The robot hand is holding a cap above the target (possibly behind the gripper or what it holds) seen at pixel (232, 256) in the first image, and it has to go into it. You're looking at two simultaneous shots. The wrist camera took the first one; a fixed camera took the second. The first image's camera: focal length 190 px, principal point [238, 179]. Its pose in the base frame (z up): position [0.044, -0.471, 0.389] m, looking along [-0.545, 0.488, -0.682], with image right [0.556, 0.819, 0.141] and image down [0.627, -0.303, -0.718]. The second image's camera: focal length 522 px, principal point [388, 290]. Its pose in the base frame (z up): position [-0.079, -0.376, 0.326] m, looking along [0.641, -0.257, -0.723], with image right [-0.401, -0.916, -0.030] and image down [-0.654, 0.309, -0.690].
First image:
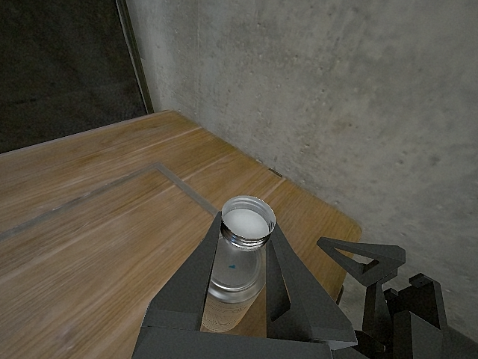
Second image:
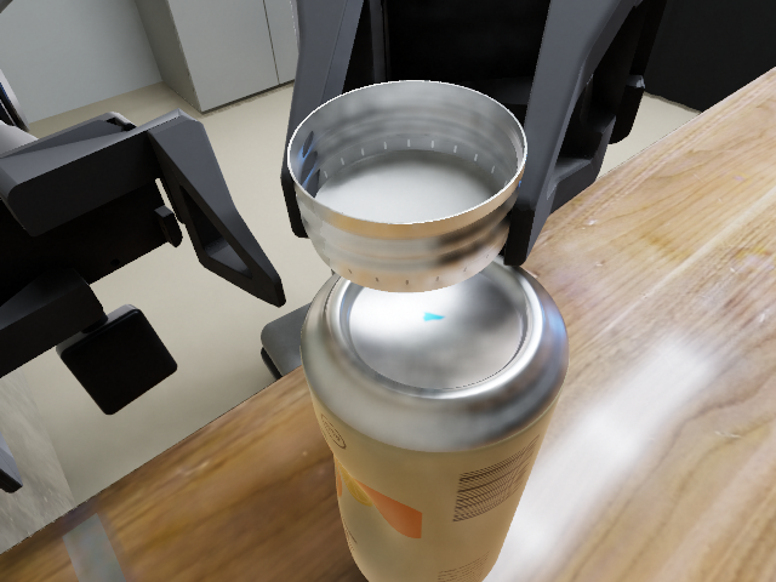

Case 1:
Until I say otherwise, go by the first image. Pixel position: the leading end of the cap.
[244, 229]

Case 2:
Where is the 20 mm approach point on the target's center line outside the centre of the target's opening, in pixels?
[235, 244]

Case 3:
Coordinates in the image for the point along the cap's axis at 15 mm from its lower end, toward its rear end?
[248, 216]

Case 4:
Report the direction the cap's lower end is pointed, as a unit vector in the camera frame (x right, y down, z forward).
[-0.16, 0.77, 0.62]

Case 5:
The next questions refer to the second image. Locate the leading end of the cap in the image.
[408, 219]

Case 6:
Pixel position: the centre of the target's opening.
[433, 307]

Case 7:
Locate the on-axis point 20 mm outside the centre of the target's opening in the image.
[437, 244]

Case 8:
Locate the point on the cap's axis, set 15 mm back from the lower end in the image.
[406, 152]

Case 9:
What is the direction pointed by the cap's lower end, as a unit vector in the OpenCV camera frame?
[0.06, 0.63, 0.77]

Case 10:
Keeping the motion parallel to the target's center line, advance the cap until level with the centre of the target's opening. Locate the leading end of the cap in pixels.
[408, 326]

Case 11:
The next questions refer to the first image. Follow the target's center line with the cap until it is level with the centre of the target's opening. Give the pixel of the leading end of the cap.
[238, 248]

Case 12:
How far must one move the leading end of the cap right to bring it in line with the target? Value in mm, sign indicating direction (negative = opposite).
-3.1

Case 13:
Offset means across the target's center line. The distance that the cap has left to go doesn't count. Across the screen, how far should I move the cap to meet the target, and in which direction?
3.1 mm to the left

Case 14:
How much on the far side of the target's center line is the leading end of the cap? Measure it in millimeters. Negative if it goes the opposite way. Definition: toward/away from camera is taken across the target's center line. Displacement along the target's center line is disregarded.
7.8

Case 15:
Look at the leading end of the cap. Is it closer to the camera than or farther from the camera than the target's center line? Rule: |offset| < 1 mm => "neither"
farther

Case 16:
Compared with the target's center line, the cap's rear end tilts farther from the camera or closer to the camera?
farther

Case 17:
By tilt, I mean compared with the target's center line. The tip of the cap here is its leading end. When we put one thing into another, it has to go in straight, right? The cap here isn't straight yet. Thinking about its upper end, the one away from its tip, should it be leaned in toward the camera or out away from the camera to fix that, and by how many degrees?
In toward the camera, 5 degrees.

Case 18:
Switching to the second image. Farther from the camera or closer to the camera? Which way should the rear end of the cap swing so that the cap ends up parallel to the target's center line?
farther
